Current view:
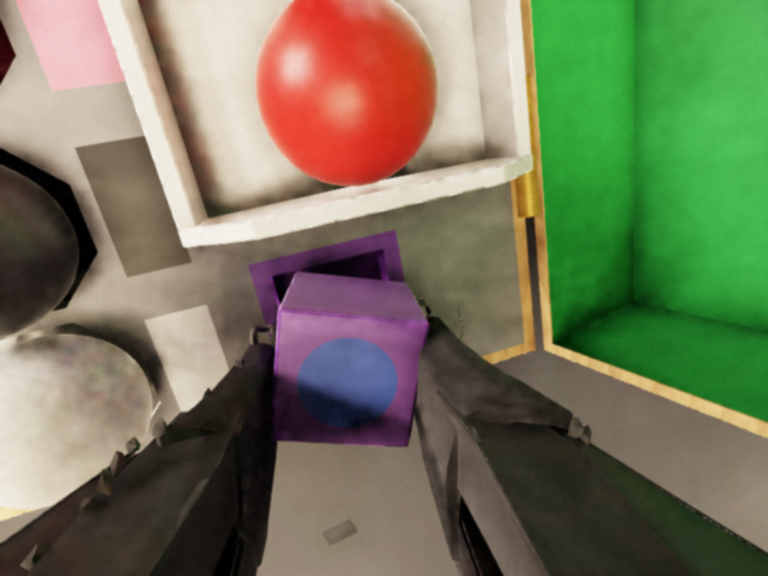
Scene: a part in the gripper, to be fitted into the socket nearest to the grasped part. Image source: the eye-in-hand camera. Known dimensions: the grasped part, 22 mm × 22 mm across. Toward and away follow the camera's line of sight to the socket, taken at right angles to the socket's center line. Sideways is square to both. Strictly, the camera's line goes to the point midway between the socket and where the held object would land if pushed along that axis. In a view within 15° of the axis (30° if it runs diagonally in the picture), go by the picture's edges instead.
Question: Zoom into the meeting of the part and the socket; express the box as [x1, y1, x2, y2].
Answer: [220, 160, 440, 380]
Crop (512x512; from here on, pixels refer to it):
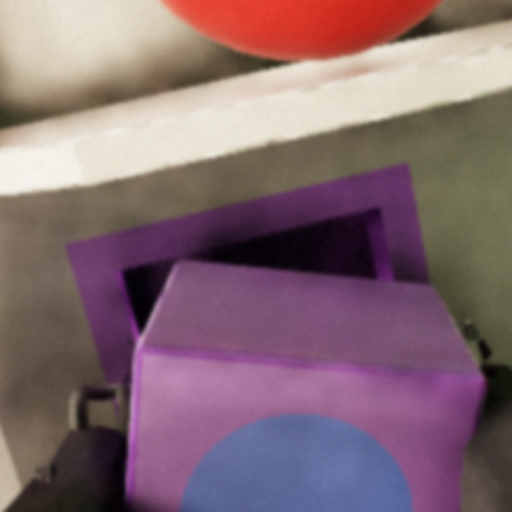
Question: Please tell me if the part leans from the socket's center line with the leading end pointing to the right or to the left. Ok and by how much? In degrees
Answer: right, 9 degrees
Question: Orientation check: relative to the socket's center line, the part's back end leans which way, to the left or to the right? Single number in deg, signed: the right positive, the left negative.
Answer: -9
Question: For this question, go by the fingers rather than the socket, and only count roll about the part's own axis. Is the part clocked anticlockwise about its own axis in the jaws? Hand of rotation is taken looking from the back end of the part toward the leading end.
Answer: no
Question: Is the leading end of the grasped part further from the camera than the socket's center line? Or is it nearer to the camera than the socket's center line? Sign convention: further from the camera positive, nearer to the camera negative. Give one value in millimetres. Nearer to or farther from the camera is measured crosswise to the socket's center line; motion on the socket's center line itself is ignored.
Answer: -0.5
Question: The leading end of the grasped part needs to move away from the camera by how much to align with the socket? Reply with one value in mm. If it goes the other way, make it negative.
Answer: +0.5
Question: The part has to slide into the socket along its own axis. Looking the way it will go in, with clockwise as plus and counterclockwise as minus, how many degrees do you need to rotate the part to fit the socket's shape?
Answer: -17°
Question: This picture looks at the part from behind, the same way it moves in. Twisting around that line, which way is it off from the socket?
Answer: Clockwise.
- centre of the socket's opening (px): [280, 362]
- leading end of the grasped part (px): [295, 393]
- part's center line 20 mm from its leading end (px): [297, 506]
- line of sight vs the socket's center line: 21 degrees
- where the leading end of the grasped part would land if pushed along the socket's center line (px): [278, 358]
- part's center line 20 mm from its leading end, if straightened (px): [346, 497]
